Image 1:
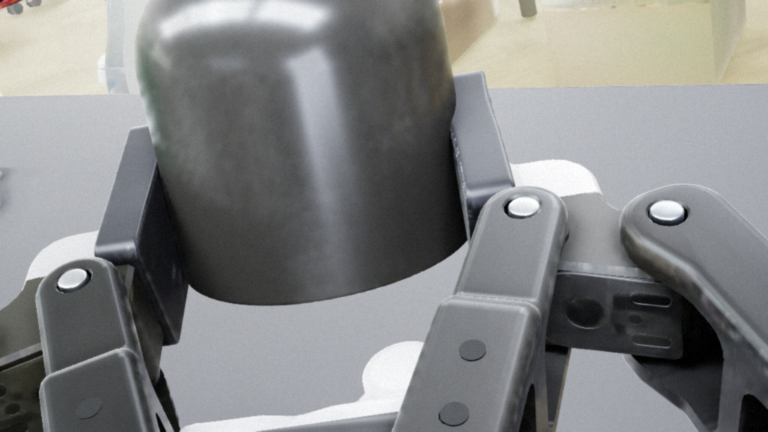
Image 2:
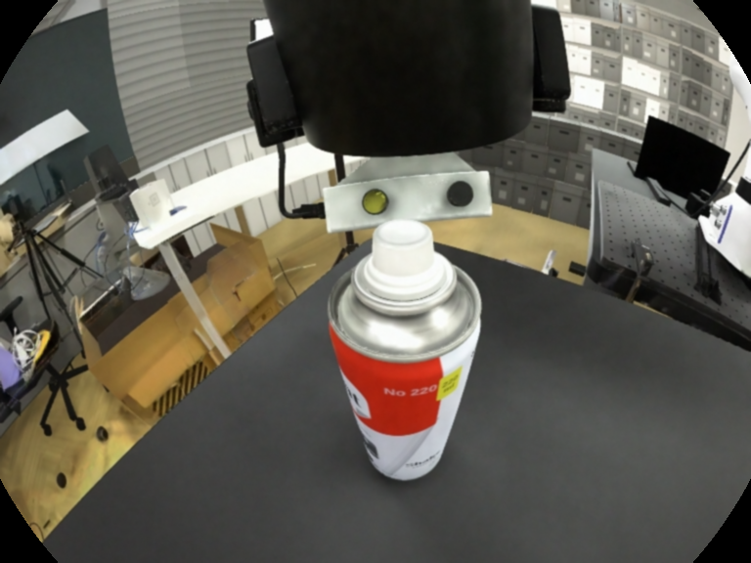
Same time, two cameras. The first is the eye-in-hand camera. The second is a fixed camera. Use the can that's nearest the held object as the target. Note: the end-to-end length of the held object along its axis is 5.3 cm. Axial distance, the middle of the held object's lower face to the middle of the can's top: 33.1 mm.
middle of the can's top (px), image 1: (400, 366)
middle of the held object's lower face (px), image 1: (330, 241)
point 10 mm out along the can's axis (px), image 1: (388, 328)
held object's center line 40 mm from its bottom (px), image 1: (286, 19)
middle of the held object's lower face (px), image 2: (416, 108)
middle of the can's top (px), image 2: (402, 231)
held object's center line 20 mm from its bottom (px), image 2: (403, 26)
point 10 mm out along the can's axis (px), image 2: (401, 197)
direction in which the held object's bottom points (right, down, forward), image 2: [0.18, 0.62, 0.76]
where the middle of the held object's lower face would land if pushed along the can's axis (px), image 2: (419, 229)
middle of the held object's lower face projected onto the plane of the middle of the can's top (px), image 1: (378, 374)
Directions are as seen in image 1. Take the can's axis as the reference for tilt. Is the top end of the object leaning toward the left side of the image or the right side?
Right side
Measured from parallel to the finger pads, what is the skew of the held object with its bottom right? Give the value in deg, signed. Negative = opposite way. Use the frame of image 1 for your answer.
0.2
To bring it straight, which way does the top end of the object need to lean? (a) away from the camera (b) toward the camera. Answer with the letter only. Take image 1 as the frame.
b
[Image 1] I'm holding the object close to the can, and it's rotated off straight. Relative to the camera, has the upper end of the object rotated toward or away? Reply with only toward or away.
away
